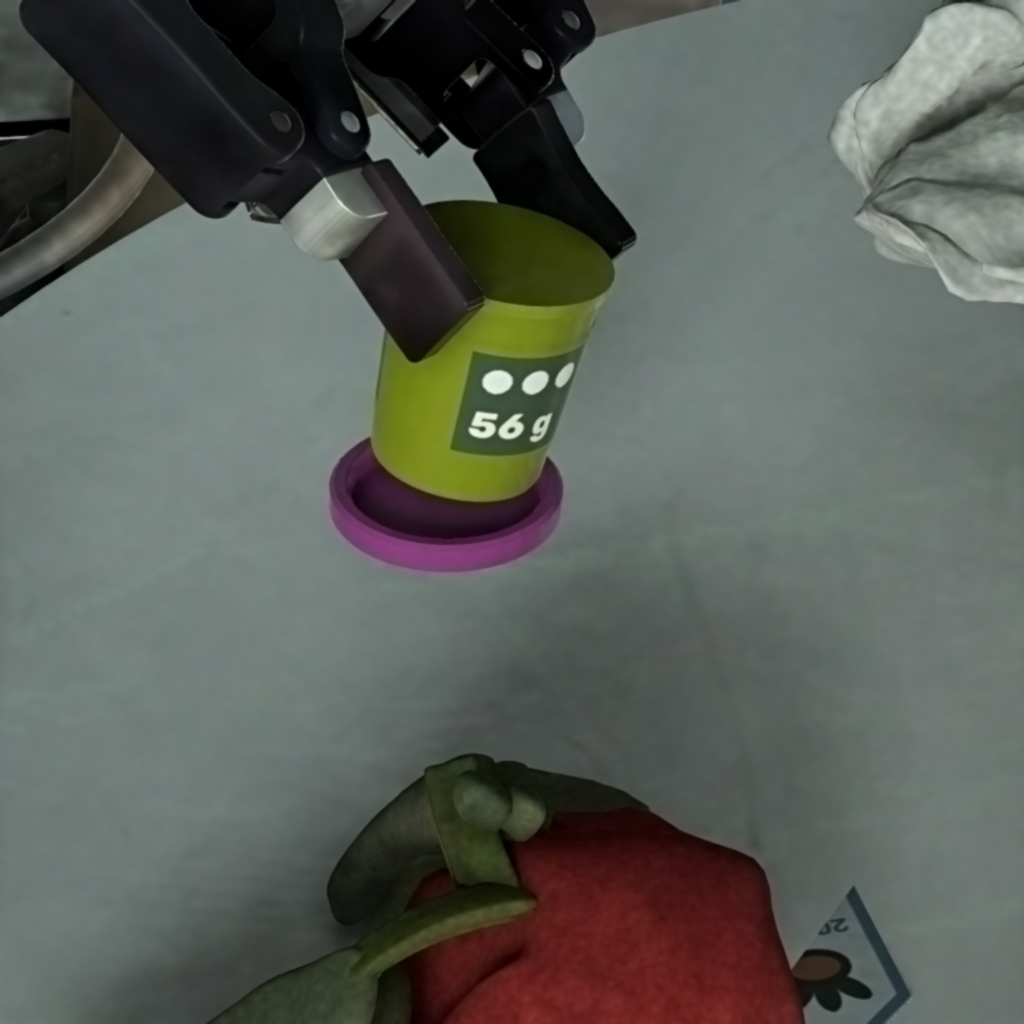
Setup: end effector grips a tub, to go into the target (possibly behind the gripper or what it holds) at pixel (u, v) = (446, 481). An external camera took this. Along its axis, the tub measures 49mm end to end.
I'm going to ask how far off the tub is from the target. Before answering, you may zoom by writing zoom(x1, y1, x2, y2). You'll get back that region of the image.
zoom(230, 200, 680, 650)
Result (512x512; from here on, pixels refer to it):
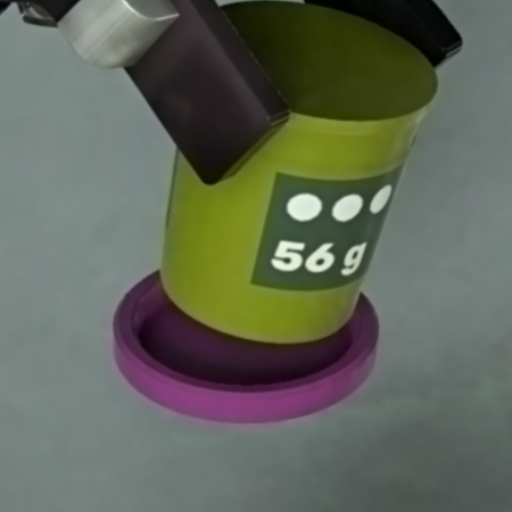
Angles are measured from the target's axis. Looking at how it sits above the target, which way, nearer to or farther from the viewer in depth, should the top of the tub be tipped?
Toward the viewer
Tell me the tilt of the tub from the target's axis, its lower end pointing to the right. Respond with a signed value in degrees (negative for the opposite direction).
-10
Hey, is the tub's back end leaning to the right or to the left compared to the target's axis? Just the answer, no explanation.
right
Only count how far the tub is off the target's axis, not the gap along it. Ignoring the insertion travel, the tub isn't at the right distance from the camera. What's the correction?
Move it farther from the camera.
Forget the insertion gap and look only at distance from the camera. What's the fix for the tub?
Move it away from the camera.
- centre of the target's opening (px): (246, 320)
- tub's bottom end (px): (255, 293)
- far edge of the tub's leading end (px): (254, 246)
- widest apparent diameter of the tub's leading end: 197 px
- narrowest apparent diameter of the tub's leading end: 93 px
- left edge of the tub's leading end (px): (158, 277)
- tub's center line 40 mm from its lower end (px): (297, 106)
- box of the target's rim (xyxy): [135, 260, 356, 382]
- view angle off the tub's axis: 61 degrees
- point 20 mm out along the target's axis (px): (247, 231)
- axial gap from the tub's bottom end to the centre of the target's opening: 6.9 mm
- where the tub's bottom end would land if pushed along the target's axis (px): (255, 324)
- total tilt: 11 degrees
